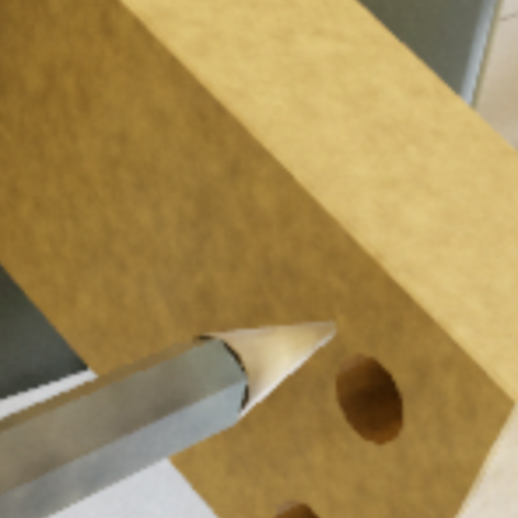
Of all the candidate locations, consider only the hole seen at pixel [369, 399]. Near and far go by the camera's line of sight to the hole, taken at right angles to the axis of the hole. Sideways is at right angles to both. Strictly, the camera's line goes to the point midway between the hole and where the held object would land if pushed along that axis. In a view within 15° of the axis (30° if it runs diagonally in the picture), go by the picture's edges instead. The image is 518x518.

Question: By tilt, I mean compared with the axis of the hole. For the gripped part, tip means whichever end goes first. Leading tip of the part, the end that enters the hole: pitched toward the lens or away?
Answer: Away
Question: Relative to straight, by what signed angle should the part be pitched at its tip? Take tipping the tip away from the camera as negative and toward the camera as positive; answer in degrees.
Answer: +15°
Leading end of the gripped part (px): (332, 327)
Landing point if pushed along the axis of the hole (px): (398, 297)
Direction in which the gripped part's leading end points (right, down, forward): [0.54, -0.14, 0.83]
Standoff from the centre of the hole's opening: 7.4 mm
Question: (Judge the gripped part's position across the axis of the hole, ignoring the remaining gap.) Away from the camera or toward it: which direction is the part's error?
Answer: Toward the camera.
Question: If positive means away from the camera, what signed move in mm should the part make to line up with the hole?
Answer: +8.9 mm
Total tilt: 15°
